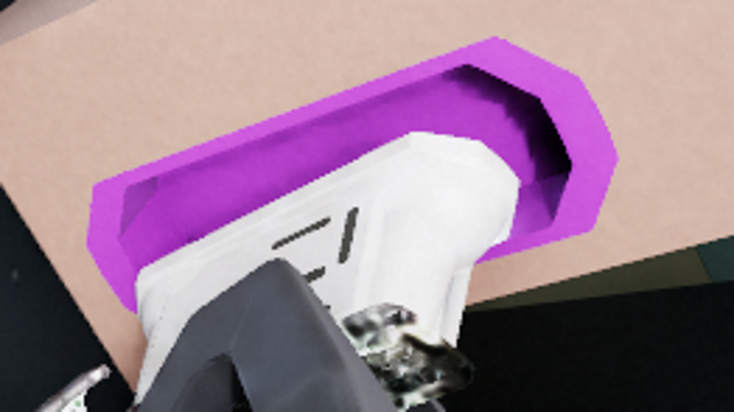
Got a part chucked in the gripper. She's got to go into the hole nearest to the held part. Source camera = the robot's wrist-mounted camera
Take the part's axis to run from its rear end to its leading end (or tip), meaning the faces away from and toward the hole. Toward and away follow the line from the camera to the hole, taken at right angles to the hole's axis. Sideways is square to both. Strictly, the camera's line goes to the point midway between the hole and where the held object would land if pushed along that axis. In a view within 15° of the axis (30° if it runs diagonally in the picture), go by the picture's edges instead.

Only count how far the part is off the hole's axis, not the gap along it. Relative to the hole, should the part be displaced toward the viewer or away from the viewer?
Toward the viewer
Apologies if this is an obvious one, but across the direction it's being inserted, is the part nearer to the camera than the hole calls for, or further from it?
further
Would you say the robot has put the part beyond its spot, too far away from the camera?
Yes
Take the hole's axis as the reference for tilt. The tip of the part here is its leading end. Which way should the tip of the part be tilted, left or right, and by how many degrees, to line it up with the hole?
Right, 13.0 degrees
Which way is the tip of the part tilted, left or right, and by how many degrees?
Left, 13.0 degrees
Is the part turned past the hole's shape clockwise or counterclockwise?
counterclockwise
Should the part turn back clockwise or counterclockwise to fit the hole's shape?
clockwise
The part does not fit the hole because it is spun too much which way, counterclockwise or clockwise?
counterclockwise
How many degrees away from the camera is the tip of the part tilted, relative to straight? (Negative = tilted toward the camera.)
-11.5°
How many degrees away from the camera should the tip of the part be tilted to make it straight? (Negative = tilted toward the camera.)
11.5°
